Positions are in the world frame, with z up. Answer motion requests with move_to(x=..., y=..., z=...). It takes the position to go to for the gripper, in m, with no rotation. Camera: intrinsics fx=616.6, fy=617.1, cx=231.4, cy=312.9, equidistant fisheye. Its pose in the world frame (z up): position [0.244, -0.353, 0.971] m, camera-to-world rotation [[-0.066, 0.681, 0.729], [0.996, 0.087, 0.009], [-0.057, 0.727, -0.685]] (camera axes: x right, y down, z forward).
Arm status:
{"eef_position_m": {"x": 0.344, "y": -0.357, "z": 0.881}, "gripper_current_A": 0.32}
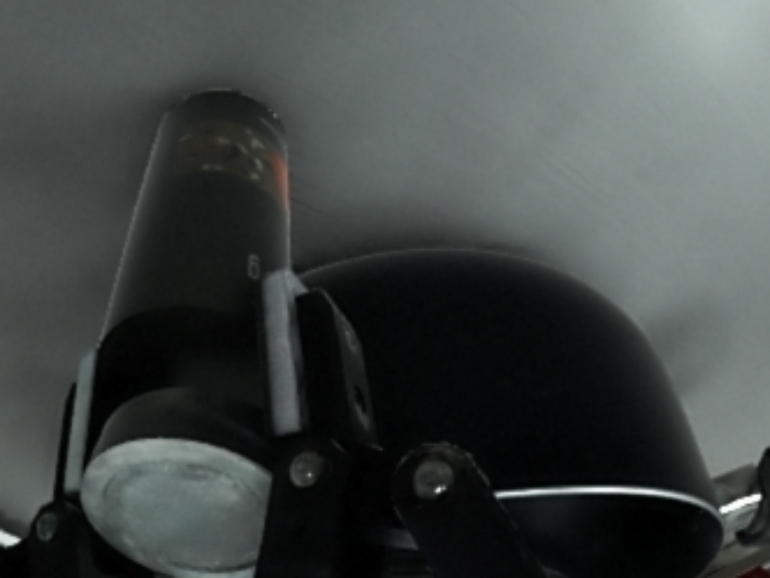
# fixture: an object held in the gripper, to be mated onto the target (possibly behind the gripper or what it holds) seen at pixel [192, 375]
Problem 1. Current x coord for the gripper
0.344

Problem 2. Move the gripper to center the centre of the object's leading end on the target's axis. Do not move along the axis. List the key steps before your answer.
Now at {"x": 0.344, "y": -0.357, "z": 0.881}
Move by {"x": -0.003, "y": -0.004, "z": 0.000}
x: 0.344 - 0.003 = 0.341
y: -0.357 - 0.004 = -0.361
z: 0.881 + 0.000 = 0.881
So: move_to(x=0.341, y=-0.361, z=0.881)

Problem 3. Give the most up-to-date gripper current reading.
0.32 A
